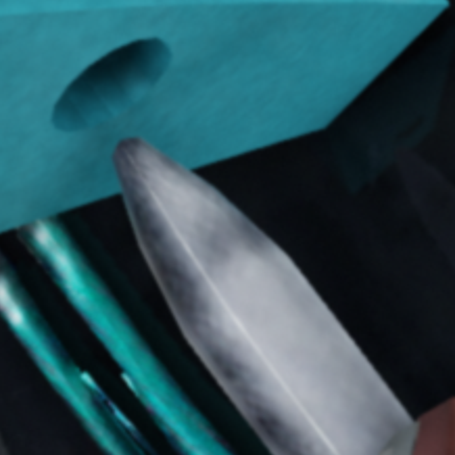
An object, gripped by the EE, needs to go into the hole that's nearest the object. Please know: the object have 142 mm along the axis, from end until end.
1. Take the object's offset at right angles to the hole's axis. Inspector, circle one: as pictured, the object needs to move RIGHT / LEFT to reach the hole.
Right
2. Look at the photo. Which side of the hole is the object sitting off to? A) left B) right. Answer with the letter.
A
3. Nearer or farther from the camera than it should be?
farther
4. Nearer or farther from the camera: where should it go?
nearer
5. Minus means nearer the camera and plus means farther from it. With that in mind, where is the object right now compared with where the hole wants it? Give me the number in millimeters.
+5.6 mm
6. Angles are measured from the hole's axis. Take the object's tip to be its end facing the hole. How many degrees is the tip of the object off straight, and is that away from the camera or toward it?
7°, toward the camera
